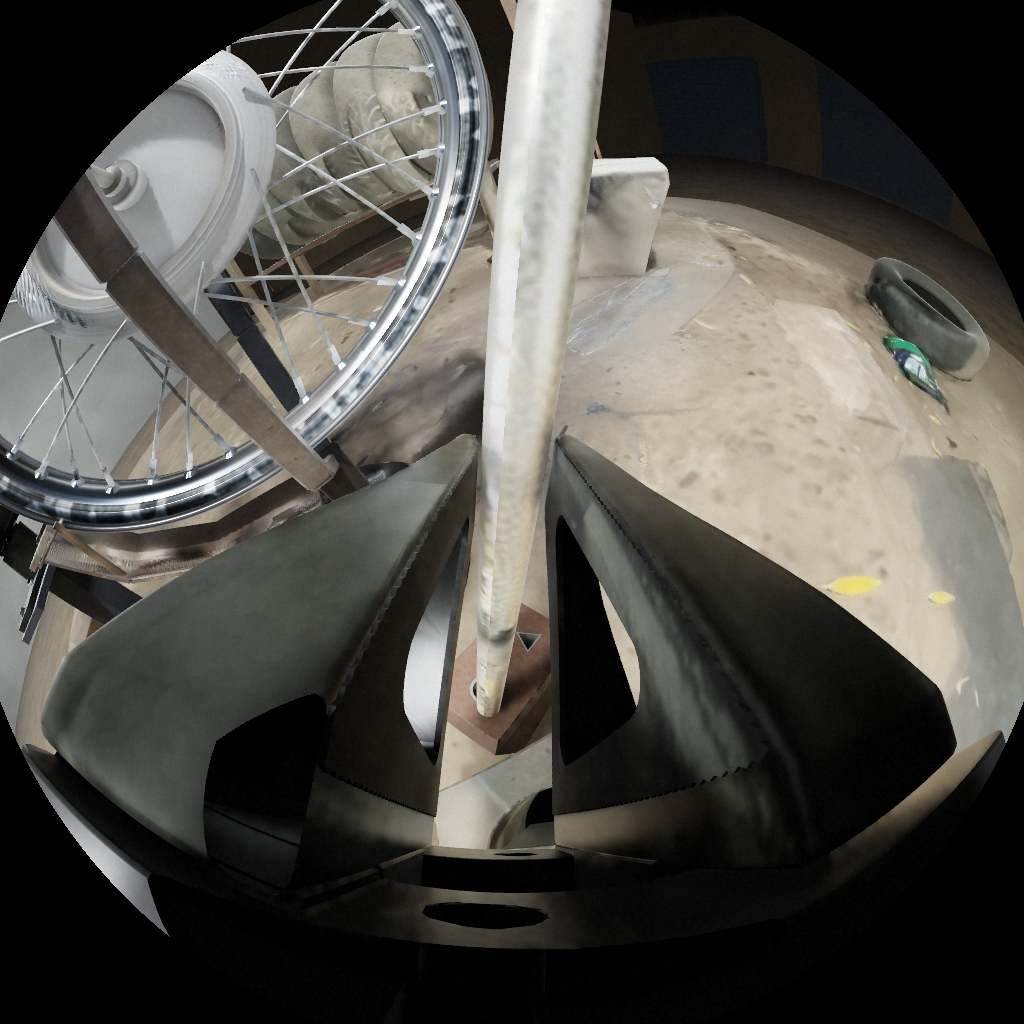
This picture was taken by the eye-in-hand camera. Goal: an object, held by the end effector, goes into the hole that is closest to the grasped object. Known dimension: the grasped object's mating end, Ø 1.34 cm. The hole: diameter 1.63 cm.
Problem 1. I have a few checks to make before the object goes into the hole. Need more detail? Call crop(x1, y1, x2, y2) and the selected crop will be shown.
crop(430, 650, 530, 750)
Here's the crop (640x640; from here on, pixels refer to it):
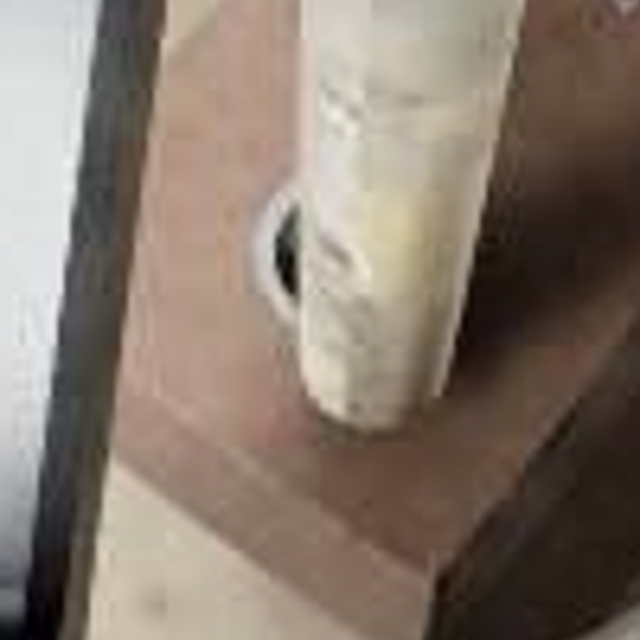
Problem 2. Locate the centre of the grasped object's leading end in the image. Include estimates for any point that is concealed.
(374, 358)
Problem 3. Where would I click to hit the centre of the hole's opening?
(363, 253)
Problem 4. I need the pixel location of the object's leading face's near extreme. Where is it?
(368, 428)
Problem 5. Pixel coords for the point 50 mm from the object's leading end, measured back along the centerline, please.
(397, 170)
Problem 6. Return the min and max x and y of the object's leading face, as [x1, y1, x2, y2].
[300, 290, 449, 427]
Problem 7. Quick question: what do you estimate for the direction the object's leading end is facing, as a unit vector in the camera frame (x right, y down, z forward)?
[-0.09, 0.71, 0.70]
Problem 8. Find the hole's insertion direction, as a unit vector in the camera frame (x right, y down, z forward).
[-0.08, 0.77, 0.63]
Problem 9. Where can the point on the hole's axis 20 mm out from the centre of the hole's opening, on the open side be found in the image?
(370, 162)
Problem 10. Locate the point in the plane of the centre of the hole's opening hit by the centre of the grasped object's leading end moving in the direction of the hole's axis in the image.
(374, 361)
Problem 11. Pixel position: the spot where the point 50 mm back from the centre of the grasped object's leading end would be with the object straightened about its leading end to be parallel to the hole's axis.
(398, 116)
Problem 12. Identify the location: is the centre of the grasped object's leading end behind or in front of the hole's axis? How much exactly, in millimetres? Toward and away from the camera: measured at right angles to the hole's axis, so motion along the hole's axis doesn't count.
In front, 10.8 mm
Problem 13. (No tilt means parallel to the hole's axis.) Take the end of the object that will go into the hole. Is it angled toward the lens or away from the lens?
Away from the lens
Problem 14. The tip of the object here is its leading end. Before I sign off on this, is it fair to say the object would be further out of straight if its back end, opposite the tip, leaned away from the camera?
No
